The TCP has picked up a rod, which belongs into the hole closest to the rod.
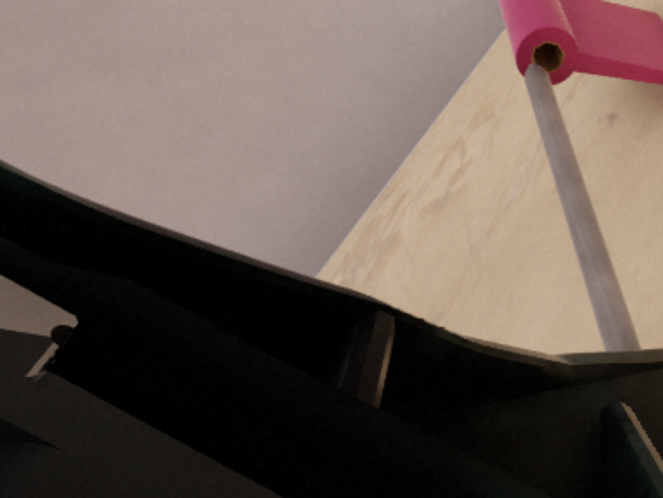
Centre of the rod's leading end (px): [532, 65]
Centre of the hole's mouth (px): [547, 57]
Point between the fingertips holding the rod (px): [604, 394]
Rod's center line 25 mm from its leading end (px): [547, 113]
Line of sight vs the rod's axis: 30 degrees
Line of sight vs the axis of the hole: 25 degrees
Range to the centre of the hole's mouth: 28.5 cm
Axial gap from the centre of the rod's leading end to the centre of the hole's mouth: 3 mm
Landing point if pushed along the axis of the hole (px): [531, 60]
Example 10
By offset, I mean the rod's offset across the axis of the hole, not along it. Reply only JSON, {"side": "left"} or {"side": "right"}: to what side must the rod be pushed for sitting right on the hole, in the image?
{"side": "right"}
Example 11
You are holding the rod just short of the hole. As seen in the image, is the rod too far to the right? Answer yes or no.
No
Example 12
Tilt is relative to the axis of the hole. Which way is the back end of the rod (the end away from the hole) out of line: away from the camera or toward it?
Away from the camera
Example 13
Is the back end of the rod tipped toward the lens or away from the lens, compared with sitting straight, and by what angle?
Away from the lens, 5°
